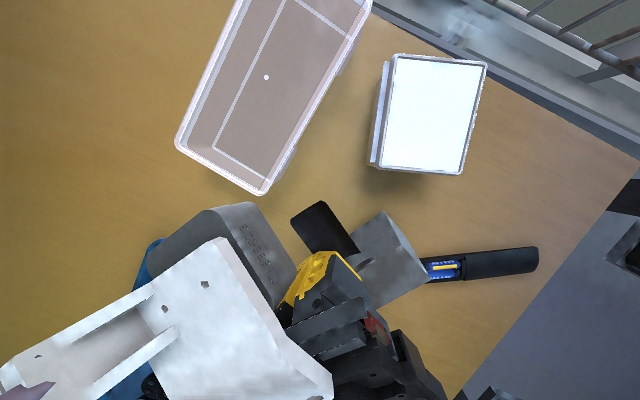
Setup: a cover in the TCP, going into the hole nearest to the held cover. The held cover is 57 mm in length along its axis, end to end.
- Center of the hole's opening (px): (360, 265)
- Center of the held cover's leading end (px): (342, 260)
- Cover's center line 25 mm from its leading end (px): (326, 238)
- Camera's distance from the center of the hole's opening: 19.1 cm
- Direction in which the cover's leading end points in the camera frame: [0.57, 0.80, 0.18]
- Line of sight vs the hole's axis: 60°
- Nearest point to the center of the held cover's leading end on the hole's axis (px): (350, 253)

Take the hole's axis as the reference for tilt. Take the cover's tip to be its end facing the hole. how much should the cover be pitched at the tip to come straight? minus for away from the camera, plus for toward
+2°

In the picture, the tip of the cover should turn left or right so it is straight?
right

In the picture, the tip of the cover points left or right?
left
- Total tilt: 7°
